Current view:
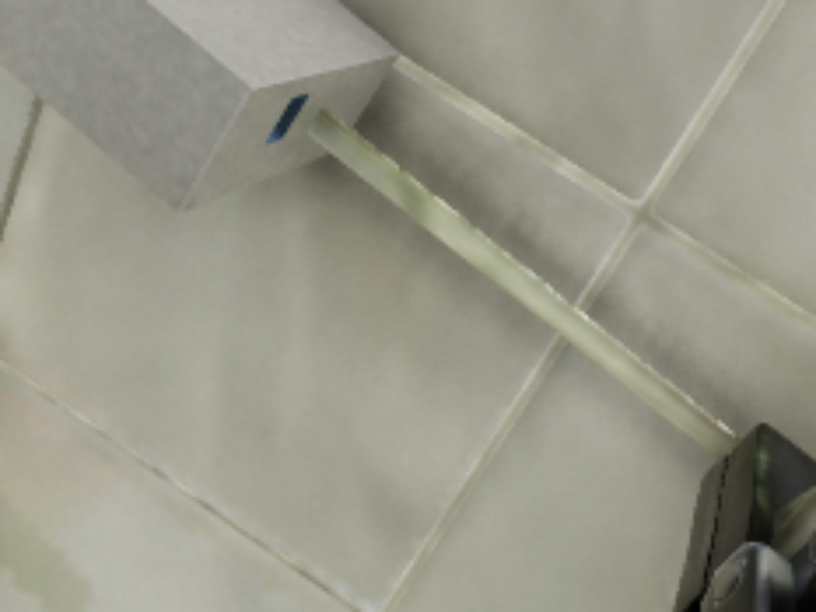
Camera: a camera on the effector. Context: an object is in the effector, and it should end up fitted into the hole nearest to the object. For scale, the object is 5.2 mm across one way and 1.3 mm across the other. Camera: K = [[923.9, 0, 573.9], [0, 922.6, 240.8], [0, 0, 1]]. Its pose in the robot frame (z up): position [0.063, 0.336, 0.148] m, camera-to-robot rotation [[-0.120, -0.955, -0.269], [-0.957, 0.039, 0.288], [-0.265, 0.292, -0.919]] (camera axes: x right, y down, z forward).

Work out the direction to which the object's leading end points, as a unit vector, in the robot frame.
[0.70, 0.72, 0.04]
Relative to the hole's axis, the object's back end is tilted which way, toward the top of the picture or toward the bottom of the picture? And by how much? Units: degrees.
1 degree up
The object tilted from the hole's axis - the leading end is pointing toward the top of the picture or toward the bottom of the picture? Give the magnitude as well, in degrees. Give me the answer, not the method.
1 degree down
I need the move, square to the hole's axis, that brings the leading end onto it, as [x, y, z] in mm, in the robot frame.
[1.3, -1.2, 8.8]
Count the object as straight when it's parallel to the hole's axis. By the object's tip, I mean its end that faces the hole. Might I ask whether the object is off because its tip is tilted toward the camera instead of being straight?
Yes
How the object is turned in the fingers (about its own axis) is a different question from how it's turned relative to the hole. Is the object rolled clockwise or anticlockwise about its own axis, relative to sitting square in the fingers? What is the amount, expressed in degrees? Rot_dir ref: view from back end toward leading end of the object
Can't tell exactly from this view: probably between 28 degrees clockwise and 21 degrees anticlockwise. I'd look again from closer, or from another side.
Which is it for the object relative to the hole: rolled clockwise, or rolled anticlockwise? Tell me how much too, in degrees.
Unclear from this view: somewhere between 29 degrees clockwise and 20 degrees anticlockwise. A closer look or another angle would help.
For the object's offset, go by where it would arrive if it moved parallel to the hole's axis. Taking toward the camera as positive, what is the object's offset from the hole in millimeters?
-8.6 mm
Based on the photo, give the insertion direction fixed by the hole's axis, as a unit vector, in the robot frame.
[0.70, 0.71, 0.00]
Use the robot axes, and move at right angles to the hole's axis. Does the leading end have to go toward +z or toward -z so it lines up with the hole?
+z
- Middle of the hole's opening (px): (287, 119)
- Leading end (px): (315, 120)
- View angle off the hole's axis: 71 degrees
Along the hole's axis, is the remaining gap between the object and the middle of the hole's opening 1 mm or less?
Yes
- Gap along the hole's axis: 0.5 mm
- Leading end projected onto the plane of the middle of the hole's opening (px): (312, 118)
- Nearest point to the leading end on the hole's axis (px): (289, 121)
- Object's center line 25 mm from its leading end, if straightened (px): (436, 221)
